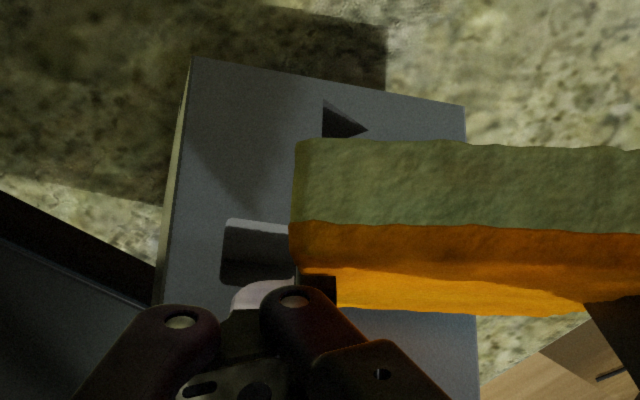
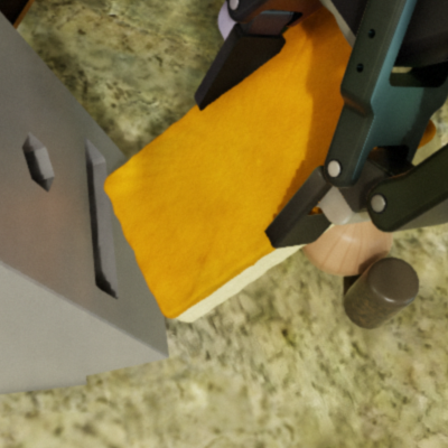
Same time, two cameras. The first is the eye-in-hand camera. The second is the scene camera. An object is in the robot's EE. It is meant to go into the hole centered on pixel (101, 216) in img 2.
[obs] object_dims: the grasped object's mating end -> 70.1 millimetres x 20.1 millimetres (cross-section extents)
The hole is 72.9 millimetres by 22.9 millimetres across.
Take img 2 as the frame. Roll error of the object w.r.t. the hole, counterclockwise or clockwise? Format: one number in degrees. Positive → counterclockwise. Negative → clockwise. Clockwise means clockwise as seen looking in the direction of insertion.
1
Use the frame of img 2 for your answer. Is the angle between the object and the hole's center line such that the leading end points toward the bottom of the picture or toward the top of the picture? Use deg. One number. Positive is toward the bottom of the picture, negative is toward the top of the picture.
21
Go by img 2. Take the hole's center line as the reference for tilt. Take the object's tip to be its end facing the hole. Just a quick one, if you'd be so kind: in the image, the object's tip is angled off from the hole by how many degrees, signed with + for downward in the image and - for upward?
+21°
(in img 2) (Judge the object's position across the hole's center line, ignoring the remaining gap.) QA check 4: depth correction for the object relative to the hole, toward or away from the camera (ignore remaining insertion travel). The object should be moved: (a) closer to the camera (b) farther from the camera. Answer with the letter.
b
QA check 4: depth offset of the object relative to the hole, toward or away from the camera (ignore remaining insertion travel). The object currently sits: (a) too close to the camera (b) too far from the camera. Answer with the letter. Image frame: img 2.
a
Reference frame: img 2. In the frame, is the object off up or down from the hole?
down
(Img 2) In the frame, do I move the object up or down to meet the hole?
up
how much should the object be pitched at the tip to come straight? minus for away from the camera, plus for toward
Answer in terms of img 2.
+4°
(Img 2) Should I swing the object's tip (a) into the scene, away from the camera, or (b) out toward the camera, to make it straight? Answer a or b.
b
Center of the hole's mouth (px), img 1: (333, 264)
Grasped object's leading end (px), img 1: (433, 281)
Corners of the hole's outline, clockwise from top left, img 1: (225, 216), (437, 246), (439, 311), (218, 285)
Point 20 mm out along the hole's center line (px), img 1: (352, 243)
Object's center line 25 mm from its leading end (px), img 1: (443, 271)
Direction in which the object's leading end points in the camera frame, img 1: [0.04, 0.21, 0.98]
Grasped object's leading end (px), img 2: (141, 253)
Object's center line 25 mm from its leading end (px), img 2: (188, 217)
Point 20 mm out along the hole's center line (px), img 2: (143, 205)
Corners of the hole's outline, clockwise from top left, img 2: (83, 134), (105, 158), (119, 301), (95, 286)
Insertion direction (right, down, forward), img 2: [-0.94, 0.24, 0.23]
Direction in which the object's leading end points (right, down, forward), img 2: [-0.77, 0.56, 0.30]
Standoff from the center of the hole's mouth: 20 mm
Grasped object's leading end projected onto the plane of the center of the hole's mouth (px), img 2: (96, 264)
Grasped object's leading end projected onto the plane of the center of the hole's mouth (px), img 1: (408, 299)
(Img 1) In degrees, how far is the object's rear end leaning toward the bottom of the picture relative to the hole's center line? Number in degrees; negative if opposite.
12
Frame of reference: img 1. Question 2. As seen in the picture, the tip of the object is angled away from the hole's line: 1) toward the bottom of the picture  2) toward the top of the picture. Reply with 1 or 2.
2
